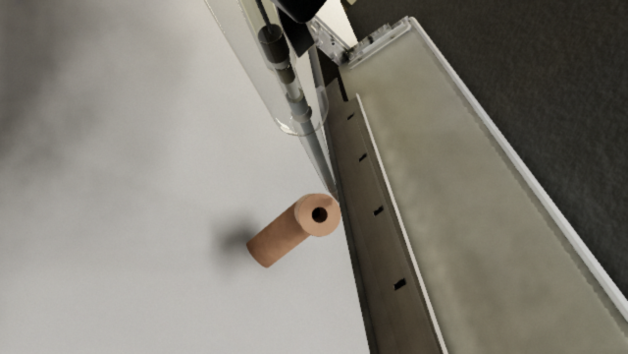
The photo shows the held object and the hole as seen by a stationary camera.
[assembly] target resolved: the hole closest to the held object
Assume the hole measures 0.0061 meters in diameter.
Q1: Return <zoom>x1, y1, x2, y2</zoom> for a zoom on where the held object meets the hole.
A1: <zoom>290, 160, 390, 260</zoom>
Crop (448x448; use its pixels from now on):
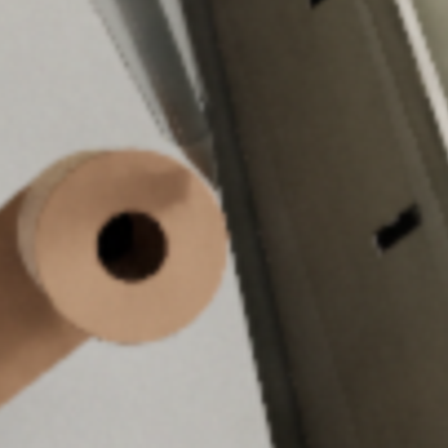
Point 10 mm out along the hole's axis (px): (144, 252)

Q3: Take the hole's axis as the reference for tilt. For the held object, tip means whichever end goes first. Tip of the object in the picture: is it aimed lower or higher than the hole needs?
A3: lower

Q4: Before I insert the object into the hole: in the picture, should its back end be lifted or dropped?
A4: Dropped
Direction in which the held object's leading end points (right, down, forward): [0.18, 0.37, 0.91]
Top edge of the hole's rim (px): (132, 210)
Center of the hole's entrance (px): (132, 246)
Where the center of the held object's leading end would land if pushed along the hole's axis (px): (206, 177)
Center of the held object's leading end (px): (209, 178)
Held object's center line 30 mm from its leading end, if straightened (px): (270, 184)

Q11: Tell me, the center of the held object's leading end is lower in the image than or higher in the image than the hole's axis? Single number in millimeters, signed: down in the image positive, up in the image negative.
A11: -5.9
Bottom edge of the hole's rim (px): (132, 282)
